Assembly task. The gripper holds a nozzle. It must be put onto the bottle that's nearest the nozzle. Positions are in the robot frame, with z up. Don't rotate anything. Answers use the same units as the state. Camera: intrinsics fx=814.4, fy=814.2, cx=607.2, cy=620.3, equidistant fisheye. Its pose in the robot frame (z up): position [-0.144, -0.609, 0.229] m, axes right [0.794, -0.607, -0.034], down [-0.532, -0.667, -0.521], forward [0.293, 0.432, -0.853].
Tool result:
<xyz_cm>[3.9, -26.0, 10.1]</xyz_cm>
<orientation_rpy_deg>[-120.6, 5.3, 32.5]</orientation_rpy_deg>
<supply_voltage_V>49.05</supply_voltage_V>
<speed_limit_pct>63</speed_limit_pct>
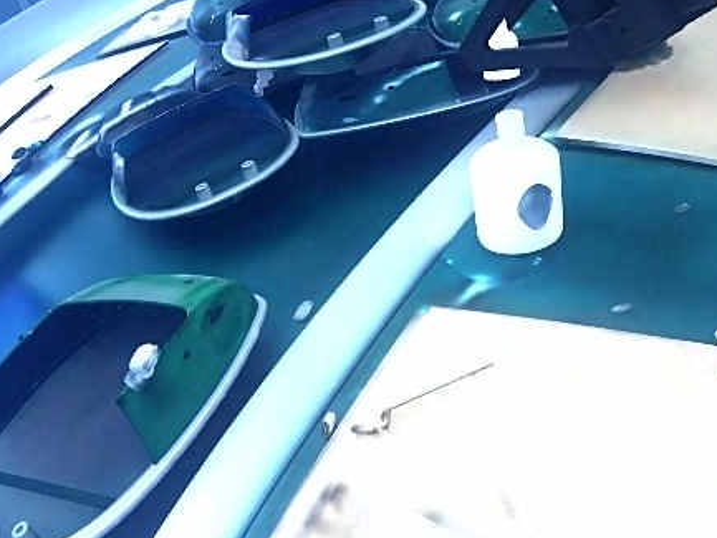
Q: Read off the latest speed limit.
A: 63%
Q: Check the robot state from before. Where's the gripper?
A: [3.9, -26.0, 10.1]
